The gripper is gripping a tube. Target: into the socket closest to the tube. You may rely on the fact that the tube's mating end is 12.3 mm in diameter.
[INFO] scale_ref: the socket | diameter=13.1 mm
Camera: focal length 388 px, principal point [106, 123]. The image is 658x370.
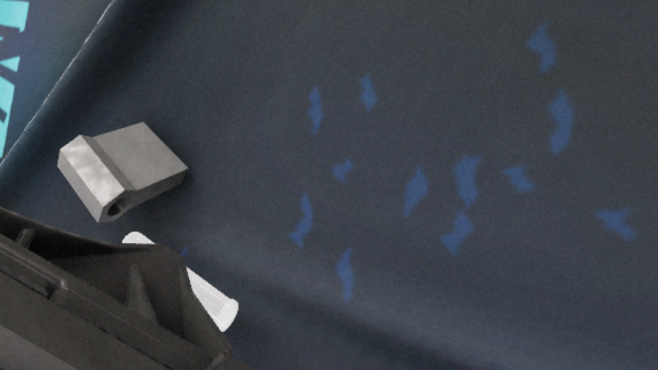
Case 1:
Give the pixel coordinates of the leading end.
[124, 238]
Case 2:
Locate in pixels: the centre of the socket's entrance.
[118, 206]
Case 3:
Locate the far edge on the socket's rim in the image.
[121, 210]
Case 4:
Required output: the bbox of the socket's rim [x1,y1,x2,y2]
[107, 196, 130, 216]
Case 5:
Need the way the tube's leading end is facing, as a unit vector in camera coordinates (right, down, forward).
[-0.81, -0.54, 0.23]
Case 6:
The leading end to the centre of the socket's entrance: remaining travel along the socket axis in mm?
13.7 mm
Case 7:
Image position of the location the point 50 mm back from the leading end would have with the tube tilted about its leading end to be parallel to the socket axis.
[200, 341]
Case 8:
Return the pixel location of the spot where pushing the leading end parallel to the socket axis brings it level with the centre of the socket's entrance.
[107, 215]
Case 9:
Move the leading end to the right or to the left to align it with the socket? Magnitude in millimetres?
right, 6.8 mm
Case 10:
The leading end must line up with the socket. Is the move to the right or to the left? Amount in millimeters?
right, 6.8 mm
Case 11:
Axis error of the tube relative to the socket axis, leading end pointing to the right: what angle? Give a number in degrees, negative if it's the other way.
-16.7
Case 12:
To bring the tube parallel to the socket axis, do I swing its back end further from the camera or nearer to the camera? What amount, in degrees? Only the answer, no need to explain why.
nearer, 17.1°
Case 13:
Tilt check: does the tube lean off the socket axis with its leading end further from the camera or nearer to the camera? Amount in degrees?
nearer, 17.1°
